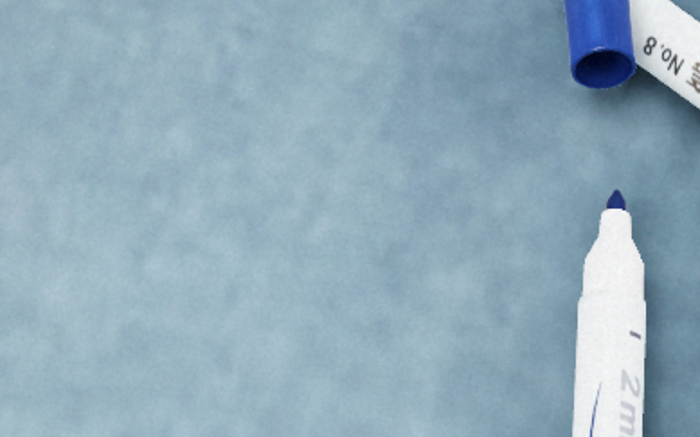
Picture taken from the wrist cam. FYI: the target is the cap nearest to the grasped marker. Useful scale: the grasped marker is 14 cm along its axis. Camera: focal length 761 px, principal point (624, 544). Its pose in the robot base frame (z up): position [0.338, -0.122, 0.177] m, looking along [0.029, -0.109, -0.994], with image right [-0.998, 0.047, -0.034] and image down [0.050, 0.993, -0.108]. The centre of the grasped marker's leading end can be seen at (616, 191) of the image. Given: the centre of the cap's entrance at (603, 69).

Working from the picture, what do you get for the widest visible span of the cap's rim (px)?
58
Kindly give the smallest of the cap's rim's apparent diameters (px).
36
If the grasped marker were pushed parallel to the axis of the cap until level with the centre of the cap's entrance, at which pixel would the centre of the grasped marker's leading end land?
(603, 60)
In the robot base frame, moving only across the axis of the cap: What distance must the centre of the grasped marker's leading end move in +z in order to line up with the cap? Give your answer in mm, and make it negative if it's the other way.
-3.1
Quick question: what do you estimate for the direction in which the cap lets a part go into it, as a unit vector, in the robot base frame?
[0.05, -0.99, 0.11]
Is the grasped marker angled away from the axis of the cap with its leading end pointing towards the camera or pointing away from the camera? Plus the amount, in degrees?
8 deg away
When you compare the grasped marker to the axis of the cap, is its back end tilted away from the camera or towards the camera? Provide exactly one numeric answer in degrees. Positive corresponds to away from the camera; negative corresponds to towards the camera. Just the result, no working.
-8
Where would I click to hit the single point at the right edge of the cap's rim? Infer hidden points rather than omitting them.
(632, 66)
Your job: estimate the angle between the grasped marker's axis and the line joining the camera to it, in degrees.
58
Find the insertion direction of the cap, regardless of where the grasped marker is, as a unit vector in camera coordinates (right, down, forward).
[-0.10, -0.99, 0.00]
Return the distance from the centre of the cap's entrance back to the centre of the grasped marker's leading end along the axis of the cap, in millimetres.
29.0
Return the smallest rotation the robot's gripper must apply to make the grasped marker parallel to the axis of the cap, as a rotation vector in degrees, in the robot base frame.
[-8, 0, 8]
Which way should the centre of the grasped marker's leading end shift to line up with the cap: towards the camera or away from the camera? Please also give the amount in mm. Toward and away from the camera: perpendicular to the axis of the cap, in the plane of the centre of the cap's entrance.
3.1 mm away
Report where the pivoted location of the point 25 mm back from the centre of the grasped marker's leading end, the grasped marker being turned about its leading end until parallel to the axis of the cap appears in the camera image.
(628, 304)
